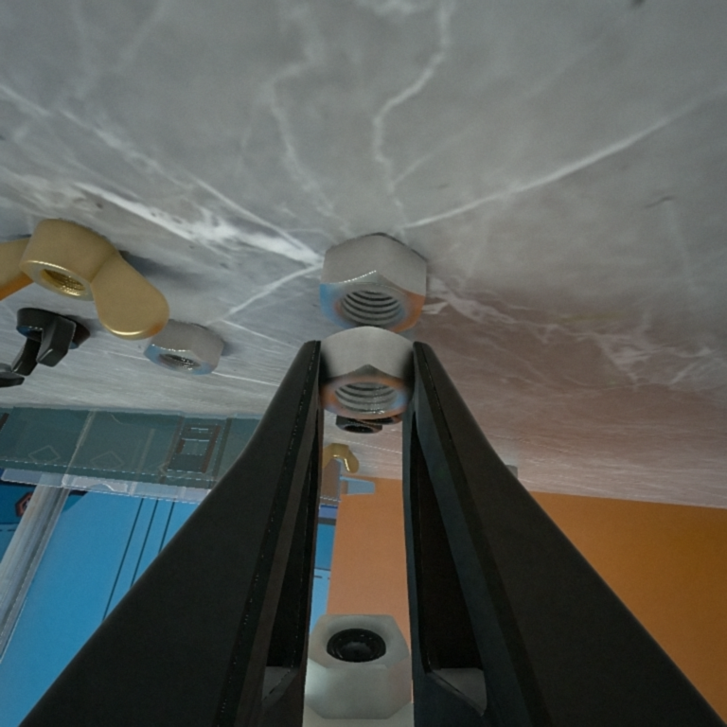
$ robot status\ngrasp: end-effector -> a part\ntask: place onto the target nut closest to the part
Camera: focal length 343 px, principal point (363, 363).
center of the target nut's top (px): (369, 312)
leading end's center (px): (366, 355)
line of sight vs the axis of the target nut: 58°
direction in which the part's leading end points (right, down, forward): [0.01, -0.84, 0.54]
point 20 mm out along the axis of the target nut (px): (361, 392)
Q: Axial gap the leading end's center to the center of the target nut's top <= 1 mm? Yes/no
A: no
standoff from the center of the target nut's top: 7.8 mm
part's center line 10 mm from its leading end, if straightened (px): (362, 393)
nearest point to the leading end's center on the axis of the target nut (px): (366, 341)
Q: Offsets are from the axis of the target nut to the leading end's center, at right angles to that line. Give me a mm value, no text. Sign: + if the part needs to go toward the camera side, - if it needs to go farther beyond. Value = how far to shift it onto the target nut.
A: 7.8
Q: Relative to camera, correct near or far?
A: Near
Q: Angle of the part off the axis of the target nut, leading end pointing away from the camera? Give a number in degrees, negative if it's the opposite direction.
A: 9
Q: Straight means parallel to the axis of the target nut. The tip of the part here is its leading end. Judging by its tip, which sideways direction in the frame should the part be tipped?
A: Right
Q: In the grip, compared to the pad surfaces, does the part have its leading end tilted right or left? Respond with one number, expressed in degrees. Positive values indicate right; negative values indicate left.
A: 0
